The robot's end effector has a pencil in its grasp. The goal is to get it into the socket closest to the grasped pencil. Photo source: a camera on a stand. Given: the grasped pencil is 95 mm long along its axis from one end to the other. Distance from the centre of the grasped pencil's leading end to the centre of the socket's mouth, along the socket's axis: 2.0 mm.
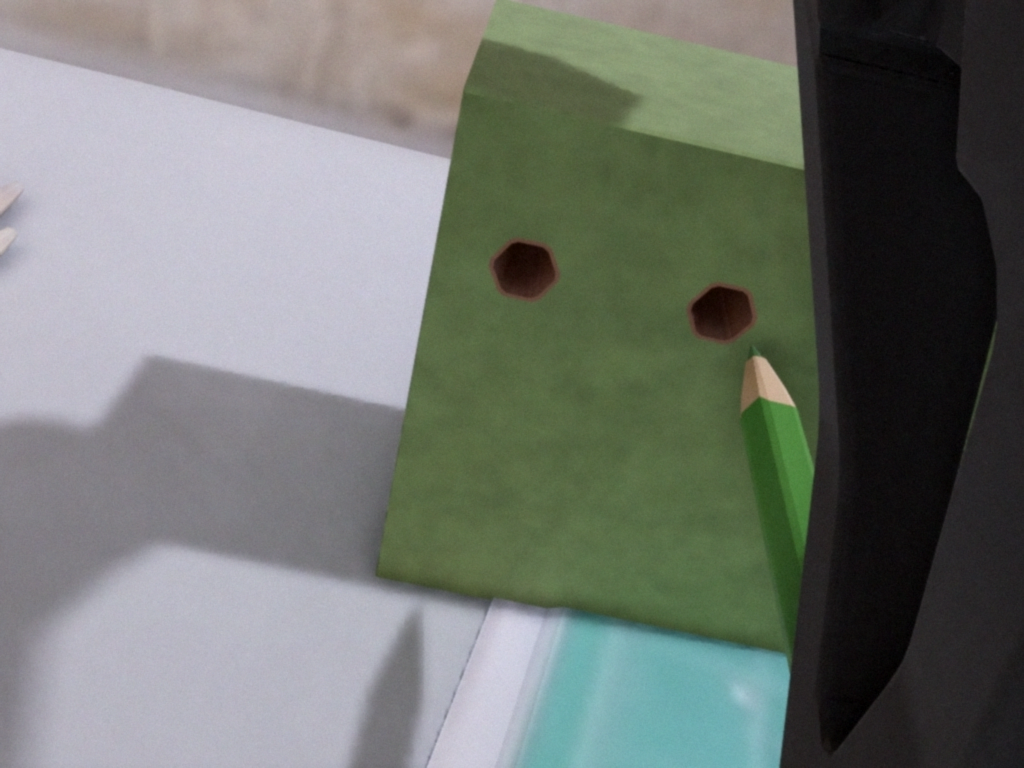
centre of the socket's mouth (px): (721,313)
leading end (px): (751,346)
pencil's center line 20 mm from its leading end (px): (770,423)
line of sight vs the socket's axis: 30 degrees
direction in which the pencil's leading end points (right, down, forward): [0.08, -0.53, 0.85]
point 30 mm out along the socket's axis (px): (745,434)
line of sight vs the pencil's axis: 31 degrees
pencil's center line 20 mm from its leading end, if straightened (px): (770,426)
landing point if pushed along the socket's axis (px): (750,339)
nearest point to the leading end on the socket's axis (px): (723,320)

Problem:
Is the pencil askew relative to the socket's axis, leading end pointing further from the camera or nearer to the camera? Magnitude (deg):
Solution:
1 degree further

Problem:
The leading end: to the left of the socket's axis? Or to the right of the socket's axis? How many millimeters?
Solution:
3.2 mm right

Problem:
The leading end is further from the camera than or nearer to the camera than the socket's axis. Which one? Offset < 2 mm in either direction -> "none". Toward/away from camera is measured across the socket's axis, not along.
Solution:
further
